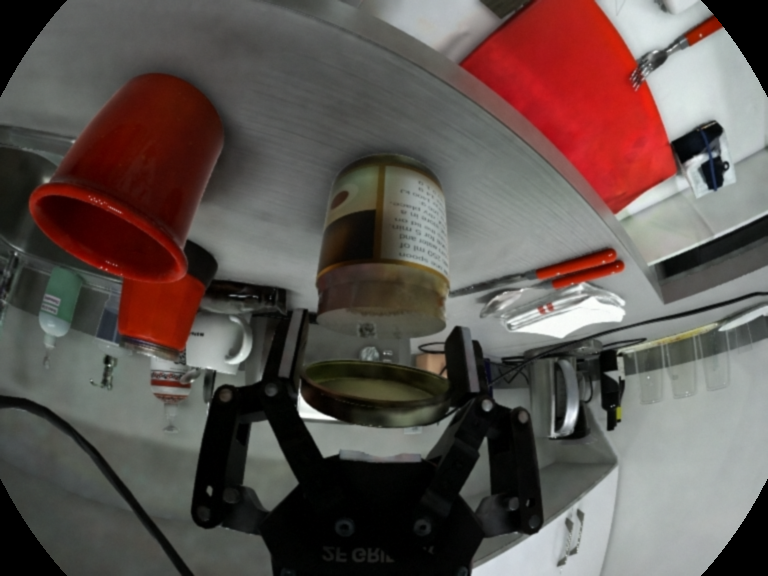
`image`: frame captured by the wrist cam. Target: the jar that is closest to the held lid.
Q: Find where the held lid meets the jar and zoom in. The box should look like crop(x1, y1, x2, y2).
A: crop(260, 200, 520, 460)
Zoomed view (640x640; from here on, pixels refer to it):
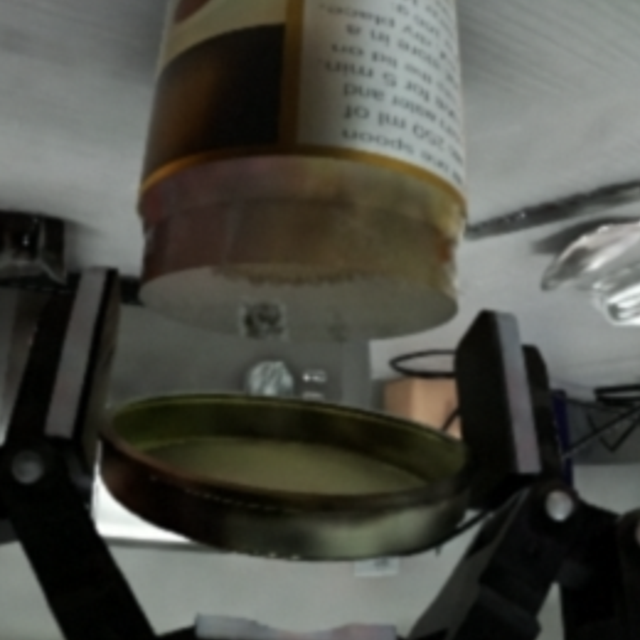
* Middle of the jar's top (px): (297, 311)
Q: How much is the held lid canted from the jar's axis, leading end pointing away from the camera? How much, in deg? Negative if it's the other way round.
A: -19
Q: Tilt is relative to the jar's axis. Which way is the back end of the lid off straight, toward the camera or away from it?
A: Away from the camera, by 19°.
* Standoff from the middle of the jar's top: 0.0263 m
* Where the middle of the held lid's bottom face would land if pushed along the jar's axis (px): (295, 305)
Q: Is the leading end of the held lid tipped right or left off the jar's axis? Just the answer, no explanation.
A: Right
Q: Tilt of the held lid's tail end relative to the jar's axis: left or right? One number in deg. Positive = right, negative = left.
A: -4
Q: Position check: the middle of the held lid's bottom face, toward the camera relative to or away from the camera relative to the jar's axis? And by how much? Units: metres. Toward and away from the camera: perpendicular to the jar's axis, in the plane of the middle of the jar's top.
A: Can't tell exactly from this view: probably between 0.0070 m toward and 0.0030 m away. A closer look or another angle would help.
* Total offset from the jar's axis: 0.0047 m
